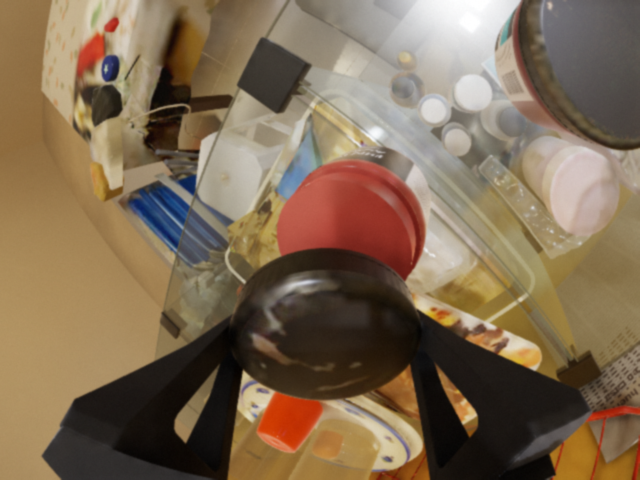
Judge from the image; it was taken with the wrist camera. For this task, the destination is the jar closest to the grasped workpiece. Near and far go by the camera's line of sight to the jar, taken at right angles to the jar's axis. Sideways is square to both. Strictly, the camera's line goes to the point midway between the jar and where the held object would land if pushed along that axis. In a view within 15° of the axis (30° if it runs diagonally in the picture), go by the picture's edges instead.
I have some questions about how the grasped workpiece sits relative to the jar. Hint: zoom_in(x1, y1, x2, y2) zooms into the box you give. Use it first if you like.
zoom_in(100, 90, 490, 480)
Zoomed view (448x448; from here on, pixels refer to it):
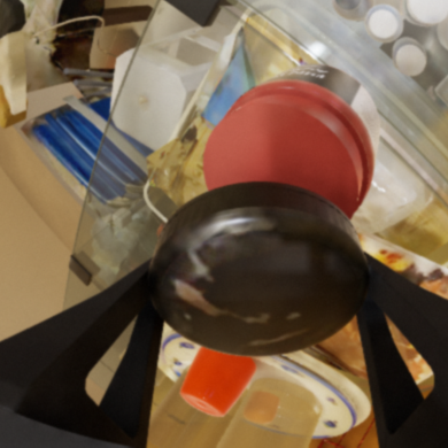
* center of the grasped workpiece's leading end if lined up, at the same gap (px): [245, 225]

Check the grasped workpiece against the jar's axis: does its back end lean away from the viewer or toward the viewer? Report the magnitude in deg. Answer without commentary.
10 deg toward

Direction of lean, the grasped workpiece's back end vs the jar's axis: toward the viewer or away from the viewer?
toward
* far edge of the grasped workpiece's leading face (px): [224, 325]

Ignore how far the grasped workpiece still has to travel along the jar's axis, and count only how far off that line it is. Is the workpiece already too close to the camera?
No

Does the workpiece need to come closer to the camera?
Yes.
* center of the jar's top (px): [274, 184]
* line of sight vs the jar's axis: 35 deg
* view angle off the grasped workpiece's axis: 46 deg

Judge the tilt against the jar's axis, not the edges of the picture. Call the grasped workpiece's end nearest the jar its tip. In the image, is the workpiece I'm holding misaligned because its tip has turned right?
No

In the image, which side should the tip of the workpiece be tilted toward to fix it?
Right
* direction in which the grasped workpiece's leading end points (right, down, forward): [0.00, -0.47, 0.88]

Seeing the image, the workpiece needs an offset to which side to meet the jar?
The left

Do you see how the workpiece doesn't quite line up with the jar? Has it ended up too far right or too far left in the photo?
It's ended up too far right.
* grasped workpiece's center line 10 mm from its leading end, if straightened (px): [246, 292]
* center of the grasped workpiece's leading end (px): [258, 271]
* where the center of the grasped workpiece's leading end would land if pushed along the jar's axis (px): [284, 227]
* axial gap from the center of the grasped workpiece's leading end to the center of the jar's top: 26.2 mm
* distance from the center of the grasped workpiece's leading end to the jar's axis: 18.9 mm
